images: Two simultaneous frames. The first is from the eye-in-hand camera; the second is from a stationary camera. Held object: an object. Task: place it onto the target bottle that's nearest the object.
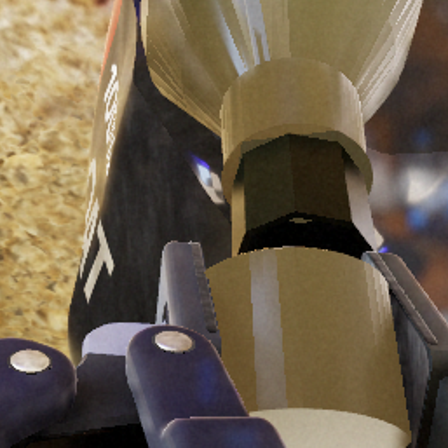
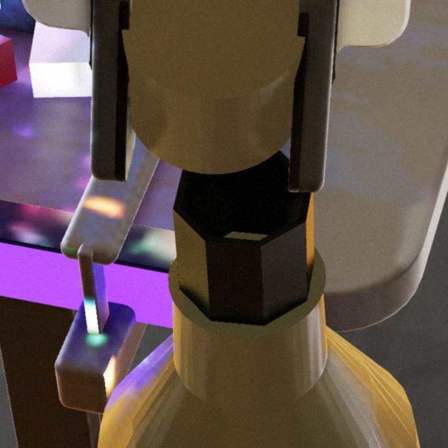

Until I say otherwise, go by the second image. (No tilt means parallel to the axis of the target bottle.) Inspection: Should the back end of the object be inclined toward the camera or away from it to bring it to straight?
The back end should be inclined 14° away from the camera.
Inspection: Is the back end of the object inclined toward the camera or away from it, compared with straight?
The back end is inclined 14° toward the camera.
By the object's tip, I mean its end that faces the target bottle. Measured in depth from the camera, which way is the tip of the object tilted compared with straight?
Away from the camera
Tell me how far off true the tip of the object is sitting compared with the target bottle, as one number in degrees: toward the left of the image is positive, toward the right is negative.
2°
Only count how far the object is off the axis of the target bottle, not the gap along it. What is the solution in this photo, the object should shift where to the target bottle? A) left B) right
B
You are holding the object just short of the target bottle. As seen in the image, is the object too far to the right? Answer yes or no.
No
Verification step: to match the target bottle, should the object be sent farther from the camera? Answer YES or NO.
NO
